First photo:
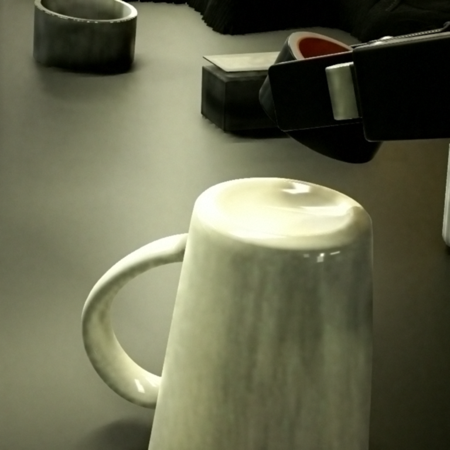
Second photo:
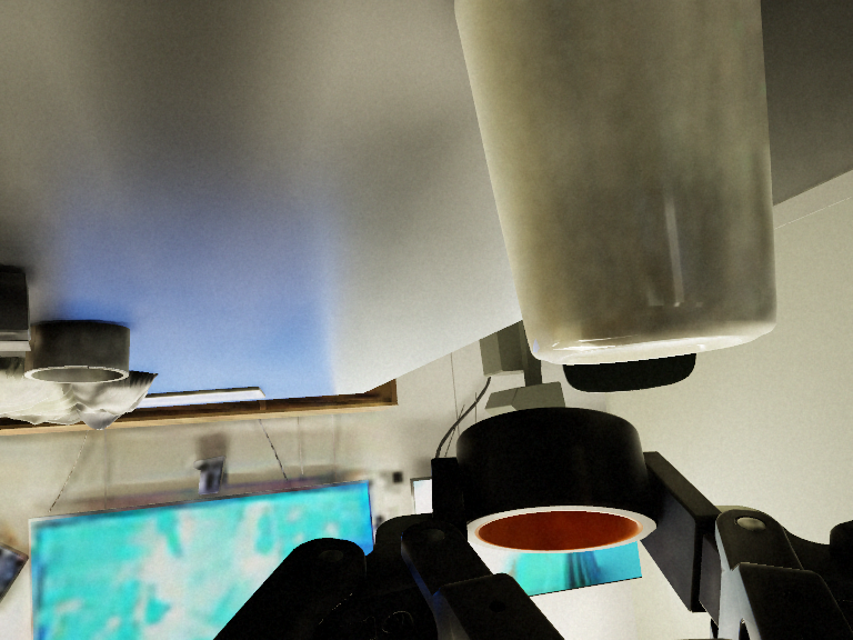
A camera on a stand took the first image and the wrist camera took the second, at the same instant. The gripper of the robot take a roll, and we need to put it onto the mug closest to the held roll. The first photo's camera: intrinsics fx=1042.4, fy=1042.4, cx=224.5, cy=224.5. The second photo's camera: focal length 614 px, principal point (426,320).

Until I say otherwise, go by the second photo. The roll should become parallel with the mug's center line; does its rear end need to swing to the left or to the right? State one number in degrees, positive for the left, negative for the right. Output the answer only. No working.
1
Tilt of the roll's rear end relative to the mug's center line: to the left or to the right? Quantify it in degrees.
Right, 1°
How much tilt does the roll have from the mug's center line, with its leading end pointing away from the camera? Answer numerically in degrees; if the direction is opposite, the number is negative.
23
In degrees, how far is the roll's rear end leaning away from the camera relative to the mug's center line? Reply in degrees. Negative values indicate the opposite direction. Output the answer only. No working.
-23
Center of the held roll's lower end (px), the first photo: (317,123)
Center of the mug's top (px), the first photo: (283,205)
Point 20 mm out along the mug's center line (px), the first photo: (289,149)
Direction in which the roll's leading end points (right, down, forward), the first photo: [-0.44, 0.75, 0.49]
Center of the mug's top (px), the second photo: (647,351)
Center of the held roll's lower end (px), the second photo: (545,442)
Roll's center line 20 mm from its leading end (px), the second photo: (552,520)
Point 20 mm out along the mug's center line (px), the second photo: (659,429)
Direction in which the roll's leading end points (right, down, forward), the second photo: [0.01, -0.84, 0.54]
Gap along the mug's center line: 21.0 mm
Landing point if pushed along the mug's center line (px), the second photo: (536,363)
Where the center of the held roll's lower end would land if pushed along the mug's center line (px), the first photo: (310,178)
